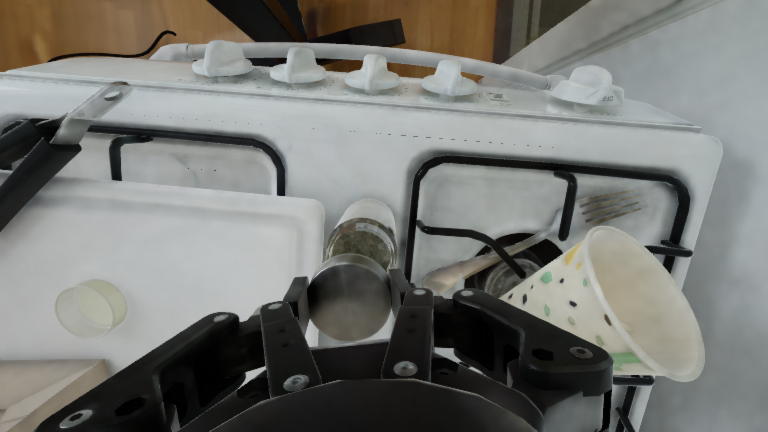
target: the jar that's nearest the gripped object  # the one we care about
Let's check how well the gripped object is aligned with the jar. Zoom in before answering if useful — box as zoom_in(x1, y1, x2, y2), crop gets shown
zoom_in(250, 180, 450, 380)
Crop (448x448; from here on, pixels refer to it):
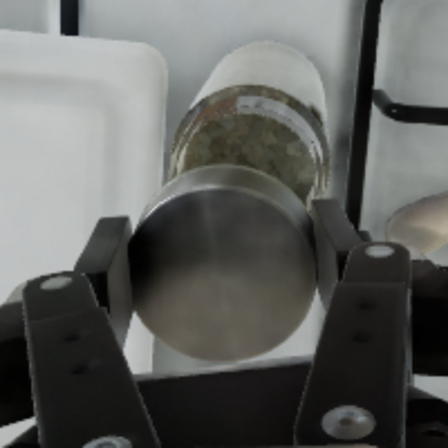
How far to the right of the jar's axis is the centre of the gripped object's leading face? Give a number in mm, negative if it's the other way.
-0.7
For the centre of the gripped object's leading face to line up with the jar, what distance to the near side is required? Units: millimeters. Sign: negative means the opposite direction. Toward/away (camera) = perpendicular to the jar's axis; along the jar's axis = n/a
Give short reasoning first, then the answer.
Leading end at (227, 250), jar at (246, 181)
Gap along the axis ≈ 3.8 mm
Pushed straight on, it lands at (228, 243)
Its miss has a component of 64.4 px to the far side
Scale that way ≈ 3.74 px/mm
Offset = 64.4 / 3.74 = 17.2 mm
Answer: +17.2
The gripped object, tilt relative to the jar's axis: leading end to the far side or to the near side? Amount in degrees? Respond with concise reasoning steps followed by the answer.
If it were straight, the gripped object would be seen about 27° from end-on
It's seen about 26° from end-on
Its rear end leans 27 - 26 = 1° to the near side, so its leading end points to the far side
Answer: far side, 1°
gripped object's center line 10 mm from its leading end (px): (222, 269)
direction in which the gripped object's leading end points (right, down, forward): [0.02, -0.20, 0.98]
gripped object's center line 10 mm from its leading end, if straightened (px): (222, 270)
